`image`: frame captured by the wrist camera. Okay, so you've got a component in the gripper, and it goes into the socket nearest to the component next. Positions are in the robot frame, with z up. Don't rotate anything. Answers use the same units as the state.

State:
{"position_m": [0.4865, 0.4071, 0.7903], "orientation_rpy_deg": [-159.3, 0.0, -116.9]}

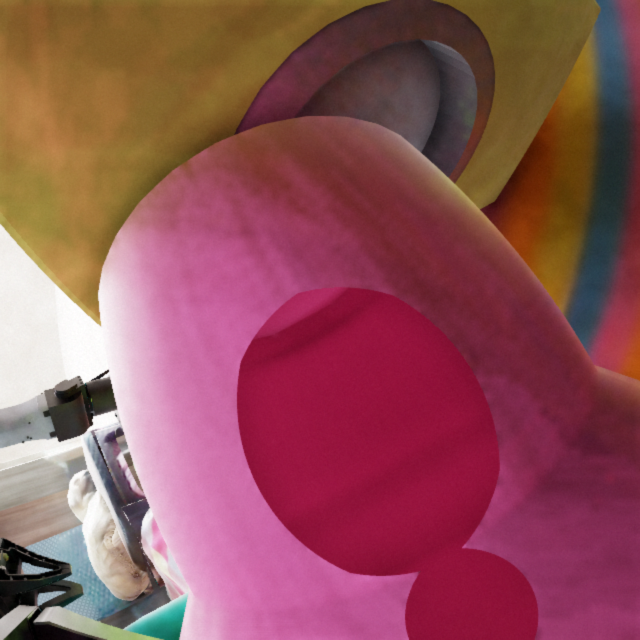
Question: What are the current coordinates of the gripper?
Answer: [0.4865, 0.4071, 0.7903]
